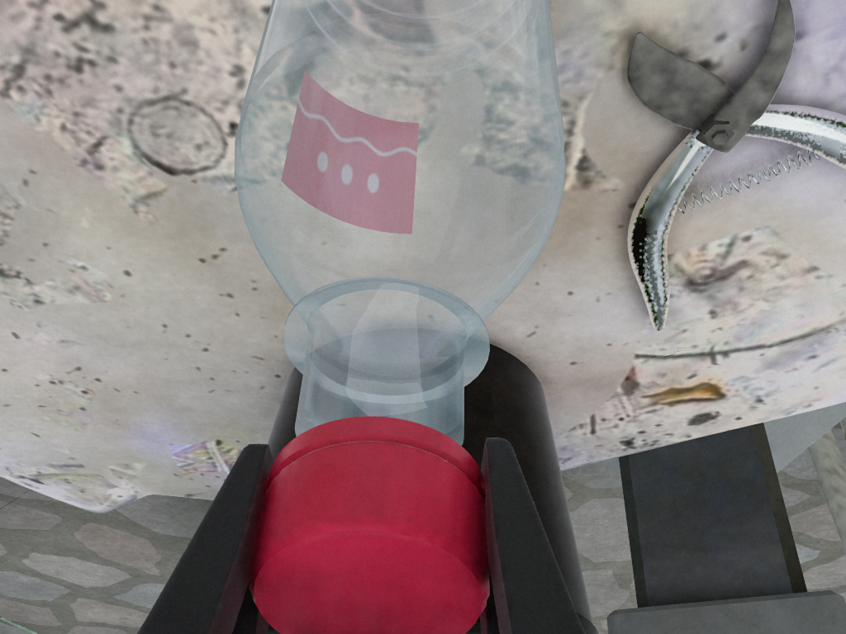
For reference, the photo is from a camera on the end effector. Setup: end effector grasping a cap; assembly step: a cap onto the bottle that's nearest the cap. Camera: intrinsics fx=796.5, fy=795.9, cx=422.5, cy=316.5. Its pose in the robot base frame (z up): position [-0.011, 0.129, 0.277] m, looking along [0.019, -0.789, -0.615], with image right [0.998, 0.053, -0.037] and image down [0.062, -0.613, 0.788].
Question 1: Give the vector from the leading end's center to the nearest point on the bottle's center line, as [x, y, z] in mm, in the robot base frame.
[-0.2, 4.0, 0.0]
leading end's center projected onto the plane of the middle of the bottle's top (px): x=380, y=449
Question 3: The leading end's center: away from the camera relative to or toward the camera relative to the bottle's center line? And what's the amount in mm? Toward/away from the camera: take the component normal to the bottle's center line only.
away, 4.0 mm
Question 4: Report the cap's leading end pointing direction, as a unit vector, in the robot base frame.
[0.00, -0.24, -0.97]
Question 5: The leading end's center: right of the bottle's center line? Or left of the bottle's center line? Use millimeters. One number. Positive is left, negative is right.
-0.3
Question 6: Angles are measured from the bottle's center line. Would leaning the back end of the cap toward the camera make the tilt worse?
Yes
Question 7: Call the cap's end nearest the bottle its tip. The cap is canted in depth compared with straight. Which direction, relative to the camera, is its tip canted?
Away from the camera
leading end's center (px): x=377, y=492
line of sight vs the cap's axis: 51°
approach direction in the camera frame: [0.04, -0.79, 0.61]
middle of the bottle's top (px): x=379, y=436
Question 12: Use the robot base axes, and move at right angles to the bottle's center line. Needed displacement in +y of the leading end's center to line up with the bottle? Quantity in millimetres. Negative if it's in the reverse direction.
4.0
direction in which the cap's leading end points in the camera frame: [0.02, -0.62, 0.79]
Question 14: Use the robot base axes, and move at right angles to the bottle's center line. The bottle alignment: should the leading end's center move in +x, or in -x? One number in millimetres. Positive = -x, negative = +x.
0.2
